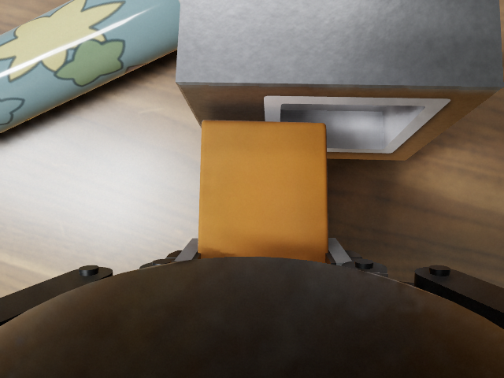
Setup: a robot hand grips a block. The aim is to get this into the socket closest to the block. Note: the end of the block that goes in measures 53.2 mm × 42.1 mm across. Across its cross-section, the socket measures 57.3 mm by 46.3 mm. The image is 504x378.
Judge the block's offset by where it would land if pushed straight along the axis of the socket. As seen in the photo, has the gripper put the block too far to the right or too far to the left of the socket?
It has put it too far to the left.
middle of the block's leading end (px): [264, 141]
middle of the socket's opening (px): [340, 130]
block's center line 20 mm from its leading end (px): [262, 191]
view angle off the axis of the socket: 73.7°
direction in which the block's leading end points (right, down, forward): [0.04, -0.99, 0.16]
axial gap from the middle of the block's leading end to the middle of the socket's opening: 4.6 mm
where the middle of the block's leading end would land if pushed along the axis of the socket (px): [264, 129]
